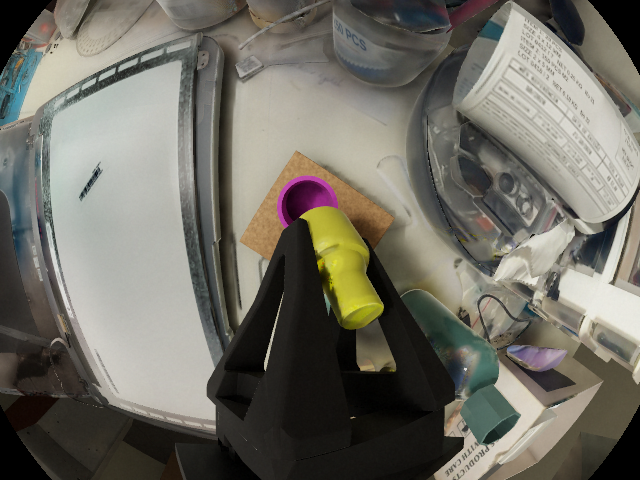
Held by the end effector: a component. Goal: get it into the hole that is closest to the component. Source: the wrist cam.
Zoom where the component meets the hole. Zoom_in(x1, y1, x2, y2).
zoom_in(240, 170, 450, 380)
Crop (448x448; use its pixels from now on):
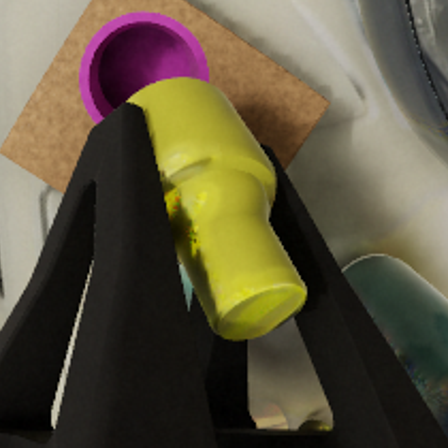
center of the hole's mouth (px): (143, 79)
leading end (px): (169, 133)
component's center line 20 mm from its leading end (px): (200, 194)
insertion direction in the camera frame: [-0.05, -0.19, 0.98]
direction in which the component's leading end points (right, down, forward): [-0.29, -0.59, 0.76]
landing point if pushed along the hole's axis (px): (165, 117)
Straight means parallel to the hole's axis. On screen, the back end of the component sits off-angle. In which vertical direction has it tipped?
Down
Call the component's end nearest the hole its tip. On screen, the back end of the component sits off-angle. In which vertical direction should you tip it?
Up
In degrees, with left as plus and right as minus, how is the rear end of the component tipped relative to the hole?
-14°
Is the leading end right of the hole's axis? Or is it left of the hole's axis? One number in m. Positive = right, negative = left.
0.0057
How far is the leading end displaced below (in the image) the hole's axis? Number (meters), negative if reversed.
0.0102
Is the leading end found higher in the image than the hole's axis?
no
